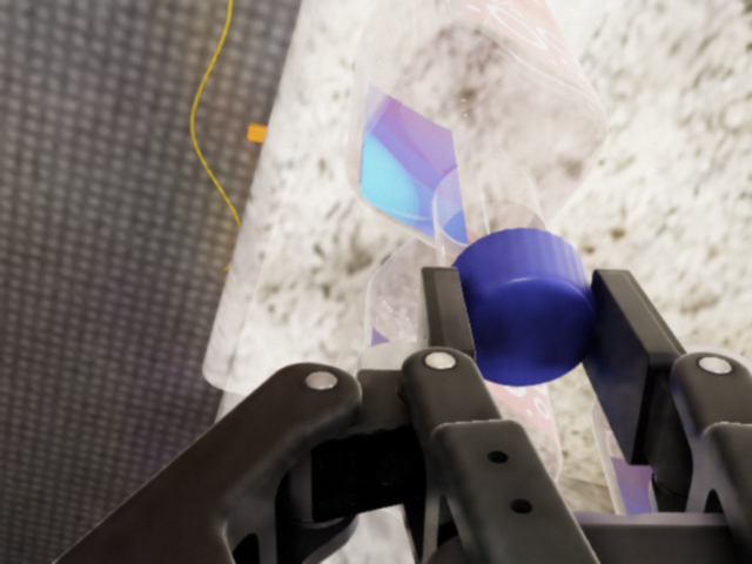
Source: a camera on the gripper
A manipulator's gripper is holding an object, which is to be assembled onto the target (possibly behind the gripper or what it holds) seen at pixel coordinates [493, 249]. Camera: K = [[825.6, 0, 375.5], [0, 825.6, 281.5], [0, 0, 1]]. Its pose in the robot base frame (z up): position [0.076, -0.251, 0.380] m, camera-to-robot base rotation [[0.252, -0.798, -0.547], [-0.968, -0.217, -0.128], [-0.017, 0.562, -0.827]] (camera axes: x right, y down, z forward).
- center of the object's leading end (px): (515, 287)
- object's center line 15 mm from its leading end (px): (524, 330)
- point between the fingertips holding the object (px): (521, 312)
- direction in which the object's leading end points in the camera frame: [0.01, -0.59, 0.81]
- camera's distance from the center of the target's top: 19.0 cm
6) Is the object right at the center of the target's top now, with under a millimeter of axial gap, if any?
no
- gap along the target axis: 10.4 mm
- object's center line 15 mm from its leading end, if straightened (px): (524, 329)
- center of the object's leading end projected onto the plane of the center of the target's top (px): (510, 261)
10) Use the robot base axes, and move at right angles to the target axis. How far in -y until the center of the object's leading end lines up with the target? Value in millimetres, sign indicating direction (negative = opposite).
-4.9
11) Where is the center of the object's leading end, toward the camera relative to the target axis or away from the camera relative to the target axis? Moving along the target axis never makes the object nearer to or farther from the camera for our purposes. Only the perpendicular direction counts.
away
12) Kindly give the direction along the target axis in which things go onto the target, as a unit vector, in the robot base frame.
[0.00, 0.00, -1.00]
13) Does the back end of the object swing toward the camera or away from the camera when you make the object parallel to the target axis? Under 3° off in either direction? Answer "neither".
neither
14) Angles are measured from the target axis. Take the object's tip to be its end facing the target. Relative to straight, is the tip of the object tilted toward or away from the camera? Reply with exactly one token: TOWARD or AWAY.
TOWARD
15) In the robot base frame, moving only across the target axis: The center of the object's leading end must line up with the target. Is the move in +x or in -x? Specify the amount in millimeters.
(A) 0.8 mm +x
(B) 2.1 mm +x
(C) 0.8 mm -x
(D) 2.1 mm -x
B
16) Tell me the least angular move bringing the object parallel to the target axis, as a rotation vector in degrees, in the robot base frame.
[-1, 2, 0]
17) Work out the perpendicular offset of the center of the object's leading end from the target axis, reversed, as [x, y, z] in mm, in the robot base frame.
[2.1, 4.9, 0.0]
